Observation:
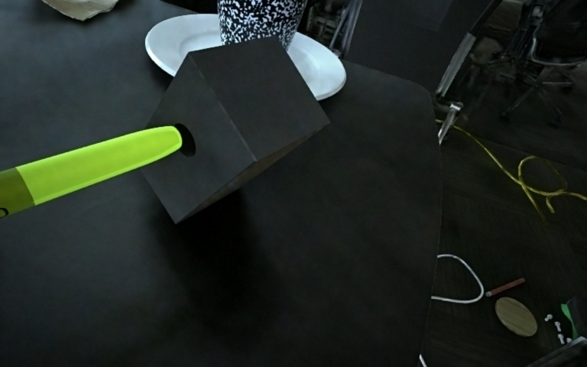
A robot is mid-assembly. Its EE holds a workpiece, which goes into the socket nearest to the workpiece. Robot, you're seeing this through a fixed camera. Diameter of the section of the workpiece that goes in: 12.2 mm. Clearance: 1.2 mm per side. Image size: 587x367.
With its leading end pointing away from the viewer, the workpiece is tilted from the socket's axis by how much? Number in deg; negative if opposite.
-4
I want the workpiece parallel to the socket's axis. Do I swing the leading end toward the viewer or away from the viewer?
away
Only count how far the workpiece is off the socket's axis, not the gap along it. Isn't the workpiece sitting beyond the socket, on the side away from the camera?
No
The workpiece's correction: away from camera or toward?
Away from the camera.
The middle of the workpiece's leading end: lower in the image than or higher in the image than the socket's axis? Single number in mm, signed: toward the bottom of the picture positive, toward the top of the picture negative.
-2
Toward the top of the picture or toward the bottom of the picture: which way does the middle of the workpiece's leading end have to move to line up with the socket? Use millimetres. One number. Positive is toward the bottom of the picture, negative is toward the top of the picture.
2
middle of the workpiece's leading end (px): [176, 136]
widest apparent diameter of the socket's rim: 37 px
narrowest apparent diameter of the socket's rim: 18 px
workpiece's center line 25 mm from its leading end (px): [112, 157]
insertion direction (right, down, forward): [0.62, -0.41, 0.67]
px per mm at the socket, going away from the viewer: 1.3
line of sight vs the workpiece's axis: 65°
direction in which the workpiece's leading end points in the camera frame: [0.68, -0.38, 0.63]
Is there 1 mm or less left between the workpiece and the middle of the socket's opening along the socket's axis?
no
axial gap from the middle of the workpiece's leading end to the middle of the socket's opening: 4 mm
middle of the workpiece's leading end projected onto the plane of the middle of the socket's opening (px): [184, 133]
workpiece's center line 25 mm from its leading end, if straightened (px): [115, 159]
